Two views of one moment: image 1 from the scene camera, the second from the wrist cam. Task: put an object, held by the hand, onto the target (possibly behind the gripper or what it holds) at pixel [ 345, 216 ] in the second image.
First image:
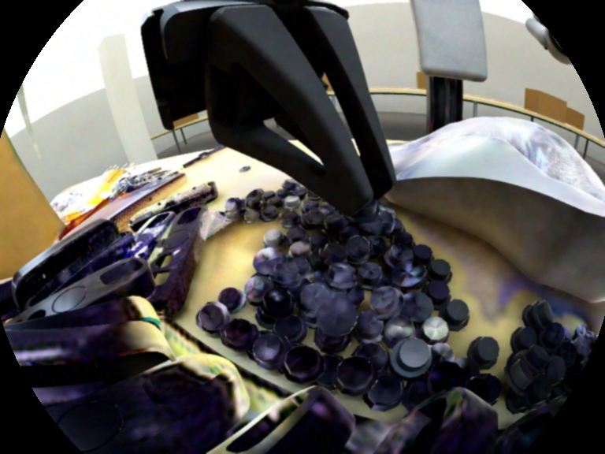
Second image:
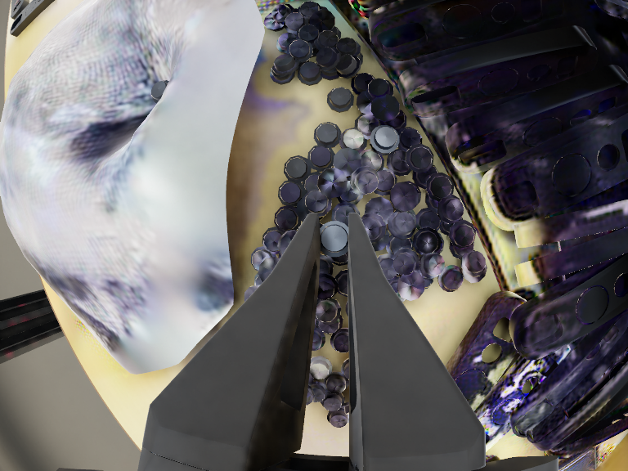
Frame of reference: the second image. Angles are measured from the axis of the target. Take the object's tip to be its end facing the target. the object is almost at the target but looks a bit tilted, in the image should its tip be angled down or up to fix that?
its tip should be angled up.

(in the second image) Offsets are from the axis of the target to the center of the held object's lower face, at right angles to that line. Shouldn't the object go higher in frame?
Yes

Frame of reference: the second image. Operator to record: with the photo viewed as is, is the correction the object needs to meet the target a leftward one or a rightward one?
Rightward

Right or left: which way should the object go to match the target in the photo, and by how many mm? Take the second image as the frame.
Right, 4.0 mm
